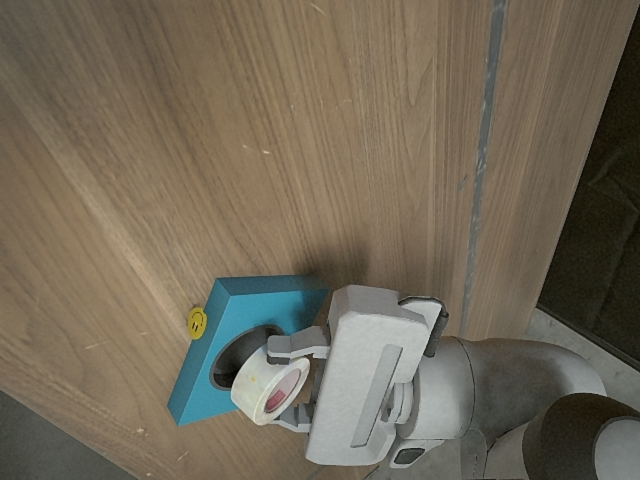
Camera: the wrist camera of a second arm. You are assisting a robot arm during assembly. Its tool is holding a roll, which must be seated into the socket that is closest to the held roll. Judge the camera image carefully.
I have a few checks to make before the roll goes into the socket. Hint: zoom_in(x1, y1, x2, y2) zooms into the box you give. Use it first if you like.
zoom_in(180, 300, 320, 440)
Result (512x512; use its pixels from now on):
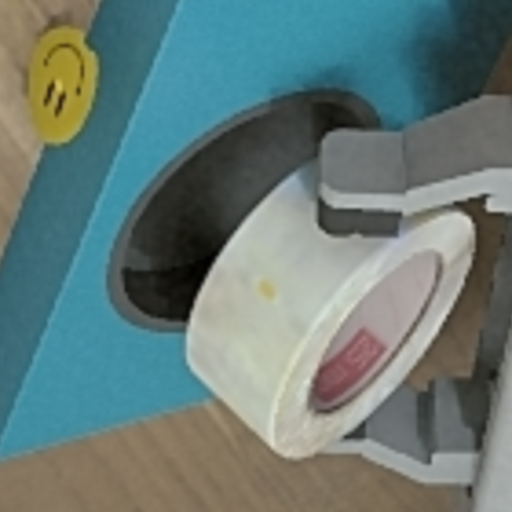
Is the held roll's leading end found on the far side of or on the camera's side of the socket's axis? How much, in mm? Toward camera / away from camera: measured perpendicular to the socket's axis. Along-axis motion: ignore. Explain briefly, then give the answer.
Leading end at [289, 260], socket at [250, 214]
Gap along the axis ≈ 16.3 mm
Pushed straight in, it lands at [254, 212]
Its miss has a component of 0.9 px away from the camera
Scale that way ≈ 2.23 px/mm
Offset = 0.9 / 2.23 = 0.4 mm
Answer: Far side, 0.4 mm
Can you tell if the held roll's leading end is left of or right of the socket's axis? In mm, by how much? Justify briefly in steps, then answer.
Leading end at [289, 260], socket at [250, 214]
Gap along the axis ≈ 16.3 mm
Pushed straight in, it lands at [254, 212]
Its miss has a component of 4.6 px right
Scale that way ≈ 4.32 px/mm
Offset = 4.6 / 4.32 = 1.1 mm
Answer: Right, 1.1 mm
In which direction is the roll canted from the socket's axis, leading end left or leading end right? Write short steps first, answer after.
Leading end at [289, 260]
20 mm back along its center line: [350, 312]
If it were straight, that would be at [335, 321]
The difference has a component of 17.5 px right
At about 4.54 px/mm, that's 17.5 / 4.54 = 3.9 mm
Its back end leans asin(3.9 / 20) = 11° that way, so its leading end points left
Answer: Left
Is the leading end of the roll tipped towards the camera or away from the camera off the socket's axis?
Towards
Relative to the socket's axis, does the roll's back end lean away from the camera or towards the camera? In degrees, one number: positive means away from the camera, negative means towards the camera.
6
